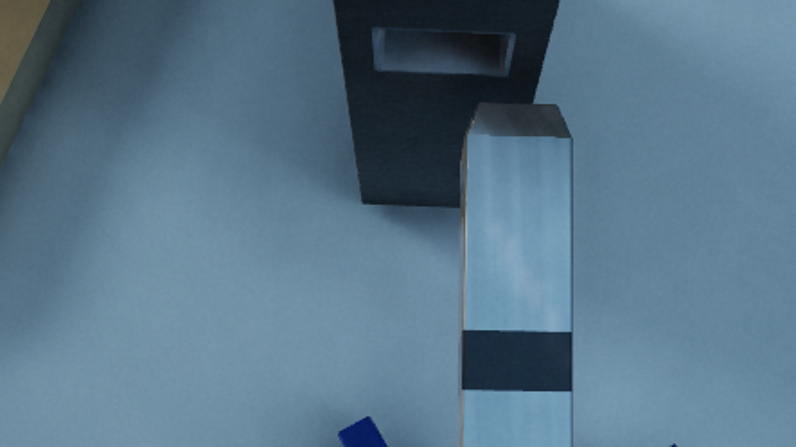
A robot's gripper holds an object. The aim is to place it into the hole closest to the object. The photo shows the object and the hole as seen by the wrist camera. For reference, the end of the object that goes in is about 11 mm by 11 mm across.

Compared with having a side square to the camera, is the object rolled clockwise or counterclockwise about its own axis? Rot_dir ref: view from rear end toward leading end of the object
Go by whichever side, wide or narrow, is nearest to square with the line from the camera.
clockwise
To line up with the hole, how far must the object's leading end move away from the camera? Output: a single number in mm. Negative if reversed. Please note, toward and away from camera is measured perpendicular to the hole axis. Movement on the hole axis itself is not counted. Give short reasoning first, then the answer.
Leading end at (515, 114), hole at (442, 53)
Gap along the axis ≈ 3.7 mm
Pushed straight in, it lands at (516, 80)
Its miss has a component of 24.9 px farther from the camera
Scale that way ≈ 3.01 px/mm
Offset = 24.9 / 3.01 = 8.3 mm
Answer: -8.3
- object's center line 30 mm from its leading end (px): (513, 397)
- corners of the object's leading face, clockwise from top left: (473, 99), (563, 102), (554, 127), (469, 125)
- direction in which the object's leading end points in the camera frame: [0.01, -0.98, 0.18]
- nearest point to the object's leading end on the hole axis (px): (441, 88)
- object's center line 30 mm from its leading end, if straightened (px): (507, 397)
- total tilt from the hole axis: 1 degree
